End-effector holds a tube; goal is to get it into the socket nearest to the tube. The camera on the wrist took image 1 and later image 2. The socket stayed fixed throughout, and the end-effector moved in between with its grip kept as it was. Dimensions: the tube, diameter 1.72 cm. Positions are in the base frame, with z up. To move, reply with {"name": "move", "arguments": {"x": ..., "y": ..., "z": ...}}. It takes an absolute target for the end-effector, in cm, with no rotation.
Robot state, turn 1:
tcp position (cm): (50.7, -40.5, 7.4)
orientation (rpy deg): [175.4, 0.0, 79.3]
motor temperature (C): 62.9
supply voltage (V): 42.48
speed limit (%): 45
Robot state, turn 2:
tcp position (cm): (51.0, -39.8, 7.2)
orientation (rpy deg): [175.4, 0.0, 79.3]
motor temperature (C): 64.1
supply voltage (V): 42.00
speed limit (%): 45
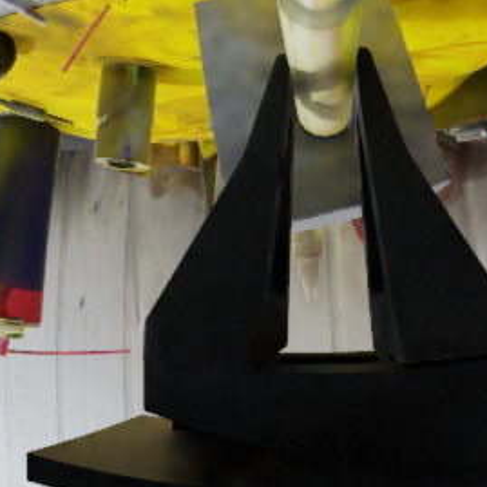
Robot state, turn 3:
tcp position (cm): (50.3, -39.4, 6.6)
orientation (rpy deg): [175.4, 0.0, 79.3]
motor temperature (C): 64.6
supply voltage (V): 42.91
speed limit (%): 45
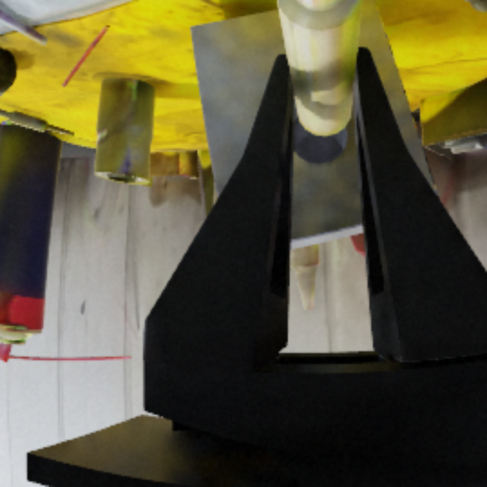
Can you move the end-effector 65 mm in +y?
{"name": "move", "arguments": {"x": 50.3, "y": -32.9, "z": 6.6}}
